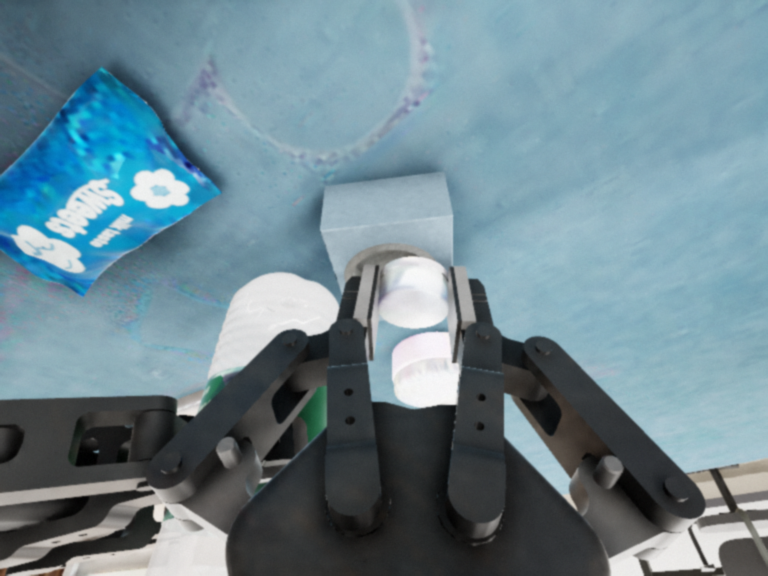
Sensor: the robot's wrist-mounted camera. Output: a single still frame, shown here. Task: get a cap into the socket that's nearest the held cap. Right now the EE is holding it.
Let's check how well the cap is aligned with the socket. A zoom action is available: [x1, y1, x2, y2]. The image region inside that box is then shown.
[290, 130, 510, 350]
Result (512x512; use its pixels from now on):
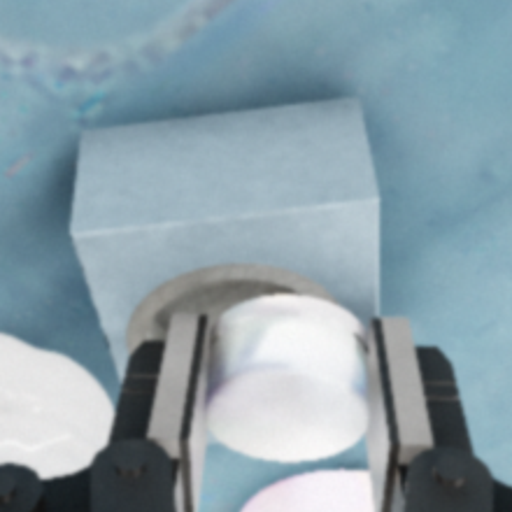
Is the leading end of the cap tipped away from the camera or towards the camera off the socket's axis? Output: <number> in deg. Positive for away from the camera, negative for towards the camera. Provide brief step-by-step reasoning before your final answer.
Leading end at (288, 340)
10 mm back along its center line: (287, 382)
If it were straight, that would be at (292, 381)
The difference has a component of 1.2 px away from the camera
At about 3.34 px/mm, that's 1.2 / 3.34 = 0.4 mm
Its rear end leans asin(0.4 / 10) = 2° that way, so its leading end points towards the camera
Answer: -2
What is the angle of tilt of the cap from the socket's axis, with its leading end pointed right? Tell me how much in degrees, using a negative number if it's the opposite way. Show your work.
Leading end at (288, 340)
10 mm back along its center line: (287, 382)
If it were straight, that would be at (292, 381)
The difference has a component of 5.2 px left
At about 5.4 px/mm, that's 5.2 / 5.4 = 1.0 mm
Its rear end leans asin(1.0 / 10) = 6° that way, so its leading end points right
Answer: 6
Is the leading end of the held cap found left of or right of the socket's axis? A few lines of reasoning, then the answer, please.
Leading end at (288, 340), socket at (237, 341)
Gap along the axis ≈ 3.5 mm
Pushed straight in, it lands at (287, 327)
Its miss has a component of 51.1 px right
Scale that way ≈ 5.1 px/mm
Offset = 51.1 / 5.1 = 10.0 mm
Answer: Right
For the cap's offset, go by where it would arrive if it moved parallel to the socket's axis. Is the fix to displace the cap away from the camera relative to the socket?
Yes
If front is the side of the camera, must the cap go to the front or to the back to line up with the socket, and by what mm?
To the back, 3.1 mm.
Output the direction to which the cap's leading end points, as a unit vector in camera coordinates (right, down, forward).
[0.07, -0.80, 0.60]
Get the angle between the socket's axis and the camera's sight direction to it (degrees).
49
